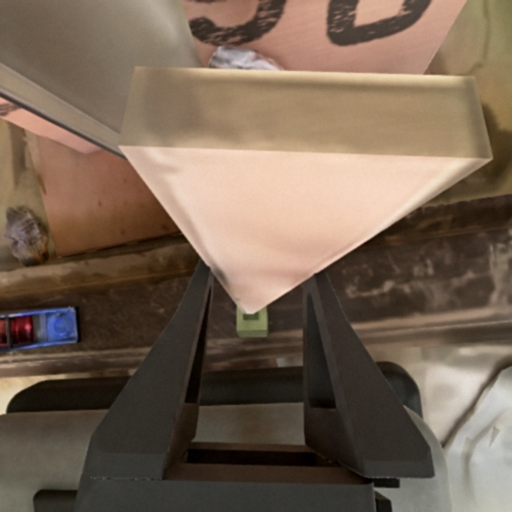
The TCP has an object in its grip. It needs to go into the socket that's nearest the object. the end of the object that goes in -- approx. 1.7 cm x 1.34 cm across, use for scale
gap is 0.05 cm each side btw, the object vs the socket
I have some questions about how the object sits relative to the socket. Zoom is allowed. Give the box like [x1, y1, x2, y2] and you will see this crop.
[190, 240, 290, 340]
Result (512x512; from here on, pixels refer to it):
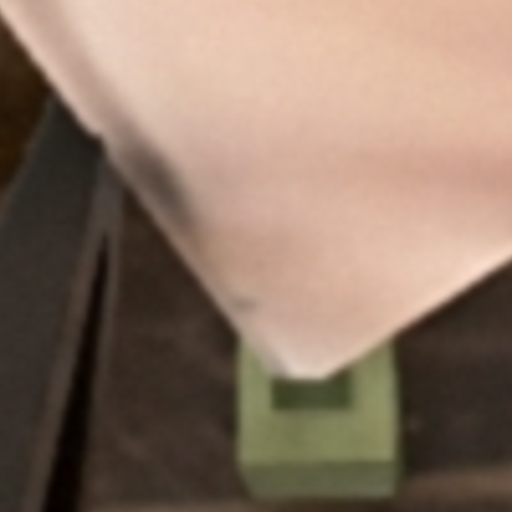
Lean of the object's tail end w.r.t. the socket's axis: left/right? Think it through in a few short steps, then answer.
Leading end at (300, 325)
50 mm back along its center line: (314, 269)
If it were straight, that would be at (284, 236)
The difference has a component of 30.5 px right
At about 7.39 px/mm, that's 30.5 / 7.39 = 4.1 mm
Its tail end leans asin(4.1 / 50) = 5° that way, so its leading end points left
Final answer: Right
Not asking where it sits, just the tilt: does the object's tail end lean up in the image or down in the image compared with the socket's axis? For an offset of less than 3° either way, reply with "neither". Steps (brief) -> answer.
Leading end at (300, 325)
50 mm back along its center line: (314, 269)
If it were straight, that would be at (284, 236)
The difference has a component of 31.7 px down in the image
At about 7.14 px/mm, that's 31.7 / 7.14 = 4.4 mm
Its tail end leans asin(4.4 / 50) = 5° that way, so its leading end points up in the image
Final answer: Down
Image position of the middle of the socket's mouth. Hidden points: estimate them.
(311, 360)
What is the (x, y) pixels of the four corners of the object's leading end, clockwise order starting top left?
(277, 273), (329, 276), (324, 379), (271, 376)
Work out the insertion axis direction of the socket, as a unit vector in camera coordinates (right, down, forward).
[0.02, 0.39, 0.92]
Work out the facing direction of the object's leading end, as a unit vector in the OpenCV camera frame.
[-0.06, 0.30, 0.95]
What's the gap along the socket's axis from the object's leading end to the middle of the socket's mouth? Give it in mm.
Can't tell exactly when looking along the axis: probably 13 to 42 mm. A look from the side would settle it.
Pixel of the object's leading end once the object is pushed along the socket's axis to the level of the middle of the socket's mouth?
(307, 361)
